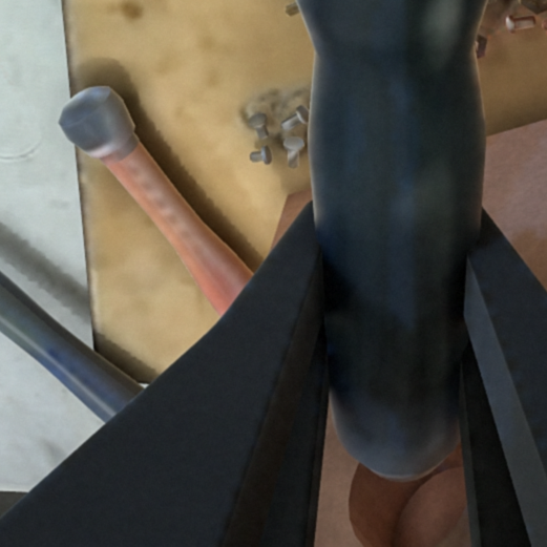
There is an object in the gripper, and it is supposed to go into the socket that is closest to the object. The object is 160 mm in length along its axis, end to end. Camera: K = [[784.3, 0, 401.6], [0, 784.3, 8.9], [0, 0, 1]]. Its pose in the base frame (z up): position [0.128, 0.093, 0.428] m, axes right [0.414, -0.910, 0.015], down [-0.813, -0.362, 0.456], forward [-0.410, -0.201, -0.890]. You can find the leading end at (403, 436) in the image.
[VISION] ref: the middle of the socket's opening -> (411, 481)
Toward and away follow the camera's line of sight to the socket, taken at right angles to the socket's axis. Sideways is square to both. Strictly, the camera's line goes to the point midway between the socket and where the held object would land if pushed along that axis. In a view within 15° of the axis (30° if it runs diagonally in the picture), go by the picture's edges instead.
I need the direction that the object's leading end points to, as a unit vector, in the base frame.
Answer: [-0.90, -0.43, 0.02]
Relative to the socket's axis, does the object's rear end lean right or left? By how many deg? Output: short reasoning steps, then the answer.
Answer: Leading end at (403, 436)
50 mm back along its center line: (397, 146)
If it were straight, that would be at (219, 186)
The difference has a component of 159.8 px right
At about 8.87 px/mm, that's 159.8 / 8.87 = 18.0 mm
Its rear end leans asin(18.0 / 50) = 21° that way, so its leading end points left
=> Right, 21 degrees
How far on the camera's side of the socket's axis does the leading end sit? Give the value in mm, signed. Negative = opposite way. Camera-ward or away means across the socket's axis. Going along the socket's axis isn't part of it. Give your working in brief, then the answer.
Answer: Leading end at (403, 436), socket at (411, 481)
Gap along the axis ≈ 10.2 mm
Pushed straight in, it lands at (432, 476)
Its miss has a component of 11.6 px towards the camera
Scale that way ≈ 5.84 px/mm
Offset = 11.6 / 5.84 = 2.0 mm
=> 2.0
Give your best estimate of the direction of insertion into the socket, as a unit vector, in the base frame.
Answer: [-0.65, -0.76, 0.00]
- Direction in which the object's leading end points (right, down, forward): [0.01, 0.90, 0.44]
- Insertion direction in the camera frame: [0.42, 0.80, 0.42]
